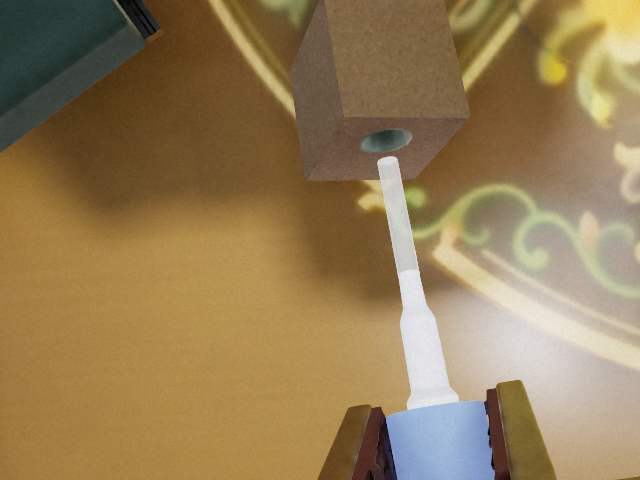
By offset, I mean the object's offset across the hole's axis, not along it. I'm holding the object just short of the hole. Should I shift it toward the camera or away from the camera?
I should shift it toward the camera.
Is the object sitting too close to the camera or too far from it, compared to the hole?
Too far
